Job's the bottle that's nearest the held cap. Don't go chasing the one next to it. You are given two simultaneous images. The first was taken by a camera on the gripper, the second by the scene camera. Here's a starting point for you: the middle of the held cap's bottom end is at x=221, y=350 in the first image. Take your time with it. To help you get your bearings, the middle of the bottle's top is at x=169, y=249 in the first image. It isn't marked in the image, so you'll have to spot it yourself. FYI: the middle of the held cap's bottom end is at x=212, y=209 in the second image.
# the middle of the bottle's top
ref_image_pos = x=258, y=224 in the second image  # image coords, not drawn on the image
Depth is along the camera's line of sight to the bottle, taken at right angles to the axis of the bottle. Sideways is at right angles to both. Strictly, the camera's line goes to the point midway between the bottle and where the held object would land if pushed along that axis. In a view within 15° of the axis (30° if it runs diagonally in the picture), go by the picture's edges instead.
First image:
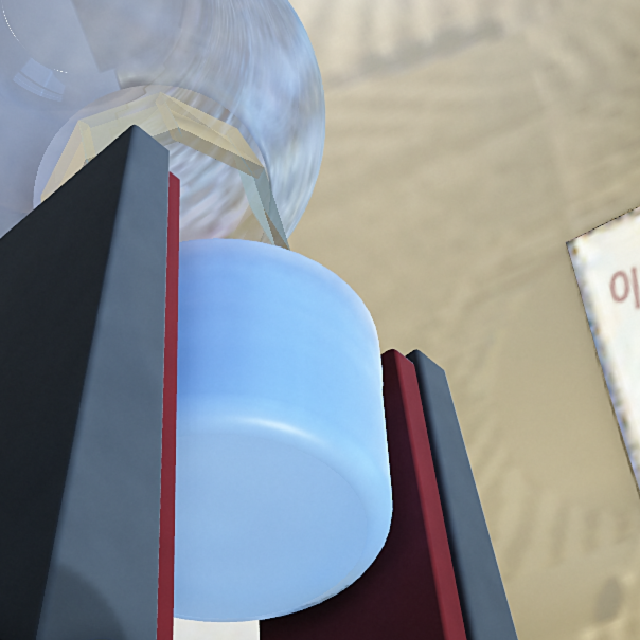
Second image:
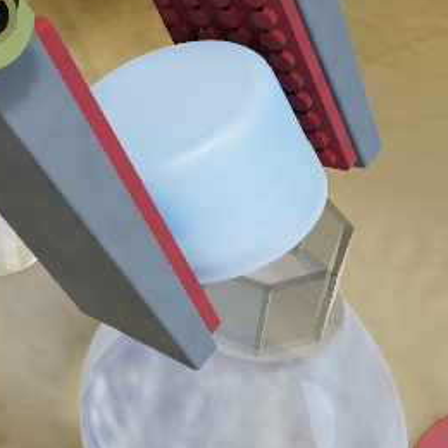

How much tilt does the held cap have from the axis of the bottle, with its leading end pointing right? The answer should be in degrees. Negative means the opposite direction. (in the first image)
15
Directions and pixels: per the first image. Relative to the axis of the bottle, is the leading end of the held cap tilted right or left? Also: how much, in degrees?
15° right
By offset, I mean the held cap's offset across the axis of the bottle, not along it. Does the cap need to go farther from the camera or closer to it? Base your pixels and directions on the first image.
Closer to the camera, by 9 mm.
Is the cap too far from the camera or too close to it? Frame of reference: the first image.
Too far from the camera, by 9 mm.
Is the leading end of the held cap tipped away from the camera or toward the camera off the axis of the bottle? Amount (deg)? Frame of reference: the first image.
19° toward
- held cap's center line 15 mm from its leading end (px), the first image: x=219, y=465
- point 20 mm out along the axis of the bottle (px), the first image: x=192, y=317
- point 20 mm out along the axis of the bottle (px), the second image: x=271, y=137
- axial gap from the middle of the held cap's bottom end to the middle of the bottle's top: 0.009 m
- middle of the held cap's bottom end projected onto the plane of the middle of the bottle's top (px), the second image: x=208, y=246
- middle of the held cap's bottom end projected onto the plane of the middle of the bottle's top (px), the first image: x=208, y=317
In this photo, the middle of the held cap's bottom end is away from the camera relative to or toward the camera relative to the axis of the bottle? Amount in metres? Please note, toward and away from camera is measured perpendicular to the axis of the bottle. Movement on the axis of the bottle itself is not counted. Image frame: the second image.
0.006 m toward
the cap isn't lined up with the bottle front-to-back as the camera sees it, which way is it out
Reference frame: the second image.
forward, toward the camera
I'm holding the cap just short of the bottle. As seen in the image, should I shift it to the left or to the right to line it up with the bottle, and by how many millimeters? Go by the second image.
To the right, 7 mm
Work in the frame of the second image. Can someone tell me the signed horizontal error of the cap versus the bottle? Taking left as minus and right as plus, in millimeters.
-7 mm
